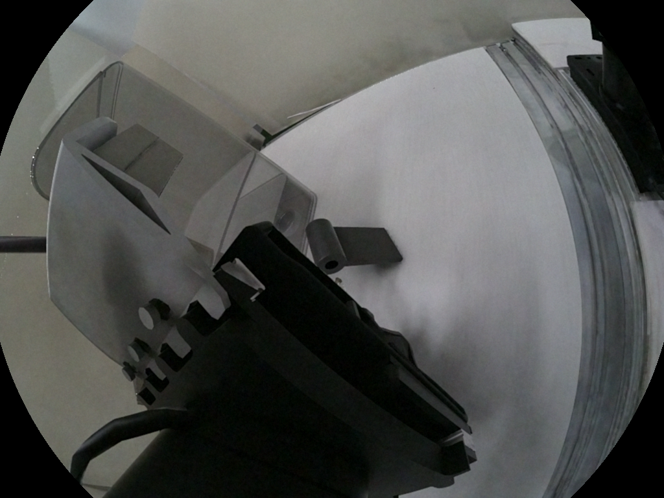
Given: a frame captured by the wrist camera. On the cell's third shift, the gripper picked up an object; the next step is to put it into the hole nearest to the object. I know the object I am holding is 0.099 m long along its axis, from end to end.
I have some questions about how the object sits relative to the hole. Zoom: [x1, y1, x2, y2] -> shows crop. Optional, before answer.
[290, 230, 390, 330]
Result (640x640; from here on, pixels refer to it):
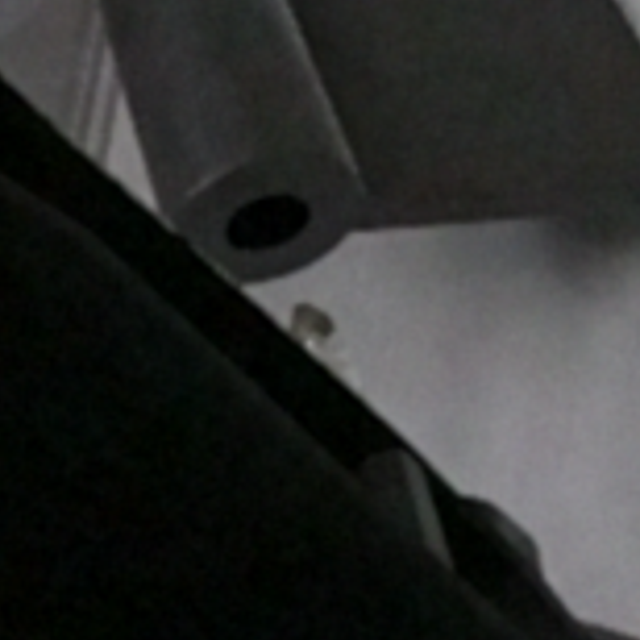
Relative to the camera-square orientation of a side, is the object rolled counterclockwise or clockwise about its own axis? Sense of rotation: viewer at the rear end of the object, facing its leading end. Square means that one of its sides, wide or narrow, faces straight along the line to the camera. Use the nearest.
Clockwise
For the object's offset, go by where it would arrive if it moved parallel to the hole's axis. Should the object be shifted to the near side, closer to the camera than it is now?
Yes
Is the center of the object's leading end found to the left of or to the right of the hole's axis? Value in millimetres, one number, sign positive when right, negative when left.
0.4
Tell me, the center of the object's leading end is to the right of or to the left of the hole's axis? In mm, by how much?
0.4 mm right
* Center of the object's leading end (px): (301, 307)
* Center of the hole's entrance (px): (267, 223)
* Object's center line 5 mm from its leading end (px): (312, 336)
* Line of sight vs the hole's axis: 53.1°
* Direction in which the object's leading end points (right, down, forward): [-0.26, -0.62, 0.74]
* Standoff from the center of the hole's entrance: 8.1 mm
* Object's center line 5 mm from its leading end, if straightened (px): (312, 339)
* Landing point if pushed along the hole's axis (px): (282, 256)
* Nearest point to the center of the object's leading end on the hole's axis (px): (286, 274)
